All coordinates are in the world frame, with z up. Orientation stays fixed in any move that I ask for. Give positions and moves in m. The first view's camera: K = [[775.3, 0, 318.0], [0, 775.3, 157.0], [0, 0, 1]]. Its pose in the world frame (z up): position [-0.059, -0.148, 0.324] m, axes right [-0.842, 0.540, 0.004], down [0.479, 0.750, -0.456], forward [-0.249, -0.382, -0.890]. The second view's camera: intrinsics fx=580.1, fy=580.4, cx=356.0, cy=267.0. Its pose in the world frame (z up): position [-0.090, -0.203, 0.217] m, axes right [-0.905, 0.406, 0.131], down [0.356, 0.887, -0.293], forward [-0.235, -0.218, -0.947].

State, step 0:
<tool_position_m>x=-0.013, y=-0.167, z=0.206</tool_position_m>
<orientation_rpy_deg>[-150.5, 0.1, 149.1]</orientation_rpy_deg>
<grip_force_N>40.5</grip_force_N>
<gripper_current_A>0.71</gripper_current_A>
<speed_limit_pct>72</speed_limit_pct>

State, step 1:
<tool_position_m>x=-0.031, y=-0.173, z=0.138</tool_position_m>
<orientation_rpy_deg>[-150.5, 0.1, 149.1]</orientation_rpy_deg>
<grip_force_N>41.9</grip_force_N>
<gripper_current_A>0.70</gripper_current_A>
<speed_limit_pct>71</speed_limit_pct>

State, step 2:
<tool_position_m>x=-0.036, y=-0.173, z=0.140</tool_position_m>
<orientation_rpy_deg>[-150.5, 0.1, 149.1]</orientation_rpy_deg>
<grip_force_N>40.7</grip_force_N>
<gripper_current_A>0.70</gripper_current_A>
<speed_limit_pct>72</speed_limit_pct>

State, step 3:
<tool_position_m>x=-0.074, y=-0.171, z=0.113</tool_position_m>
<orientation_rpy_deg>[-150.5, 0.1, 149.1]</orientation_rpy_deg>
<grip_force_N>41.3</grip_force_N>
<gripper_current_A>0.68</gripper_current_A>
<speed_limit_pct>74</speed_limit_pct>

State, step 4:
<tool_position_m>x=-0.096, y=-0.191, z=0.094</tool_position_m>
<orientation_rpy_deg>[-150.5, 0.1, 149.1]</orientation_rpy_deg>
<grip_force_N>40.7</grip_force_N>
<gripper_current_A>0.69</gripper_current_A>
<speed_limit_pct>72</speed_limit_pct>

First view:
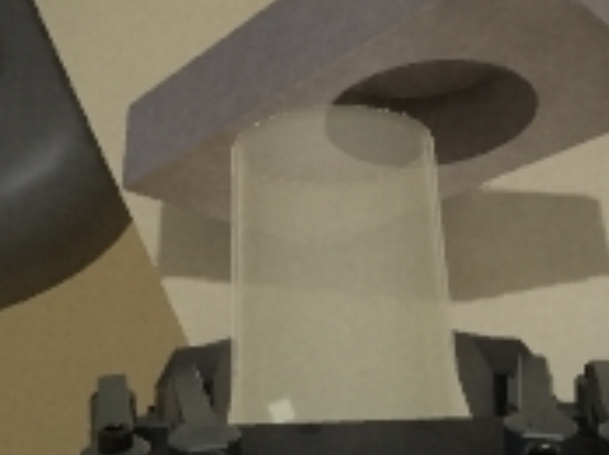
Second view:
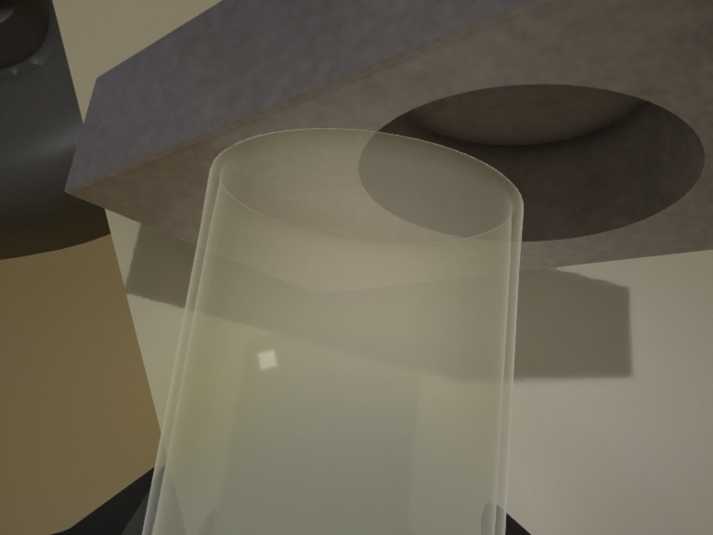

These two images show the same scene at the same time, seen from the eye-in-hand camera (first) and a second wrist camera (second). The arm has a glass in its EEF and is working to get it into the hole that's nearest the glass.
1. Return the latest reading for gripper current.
0.69 A
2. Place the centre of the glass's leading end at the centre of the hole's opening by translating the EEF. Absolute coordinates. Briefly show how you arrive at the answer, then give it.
Now at x=-0.096, y=-0.191, z=0.094
Move by x=-0.030, y=0.010, z=0.004
x: -0.096 - 0.030 = -0.126
y: -0.191 + 0.010 = -0.181
z: 0.094 + 0.004 = 0.098
=> x=-0.126, y=-0.181, z=0.098
